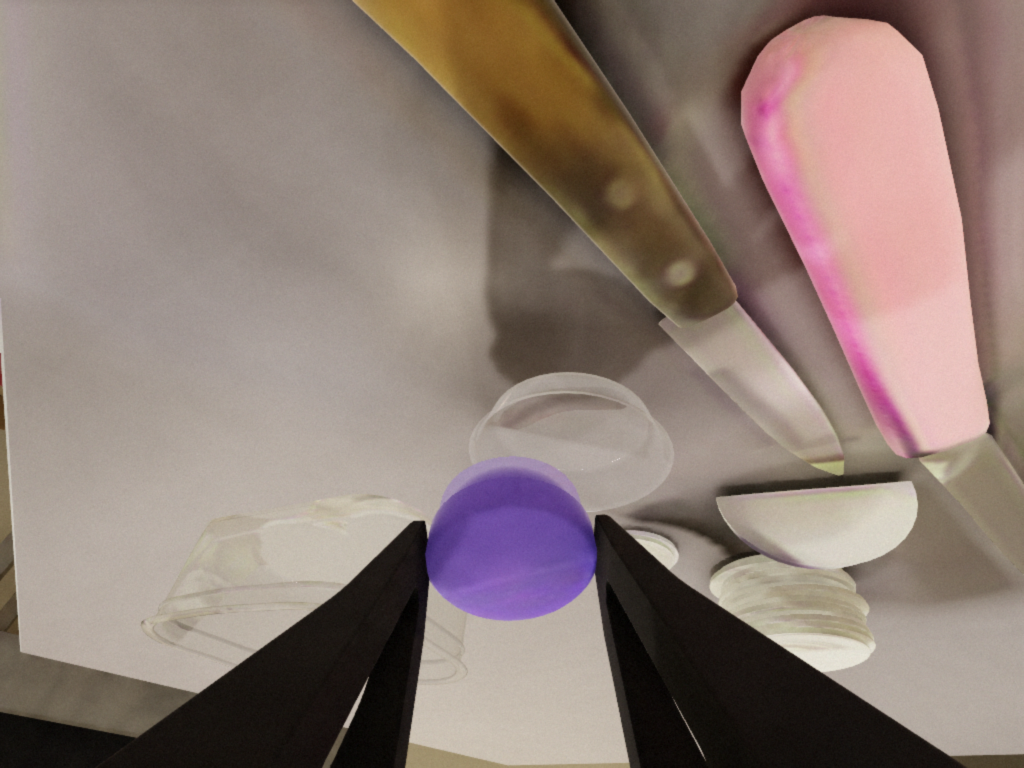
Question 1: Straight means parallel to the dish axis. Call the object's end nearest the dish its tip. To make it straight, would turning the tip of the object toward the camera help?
Yes
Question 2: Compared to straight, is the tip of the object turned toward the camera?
No
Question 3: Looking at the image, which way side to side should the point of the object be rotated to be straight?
Right
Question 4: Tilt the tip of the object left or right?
Right
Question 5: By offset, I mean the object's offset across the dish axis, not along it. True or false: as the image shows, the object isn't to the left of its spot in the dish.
False
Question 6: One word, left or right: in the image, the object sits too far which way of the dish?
left
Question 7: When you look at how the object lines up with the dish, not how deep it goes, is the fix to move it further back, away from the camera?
Yes
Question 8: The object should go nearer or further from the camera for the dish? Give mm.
Further, 2 mm.
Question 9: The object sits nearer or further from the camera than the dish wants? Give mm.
Nearer, 2 mm.
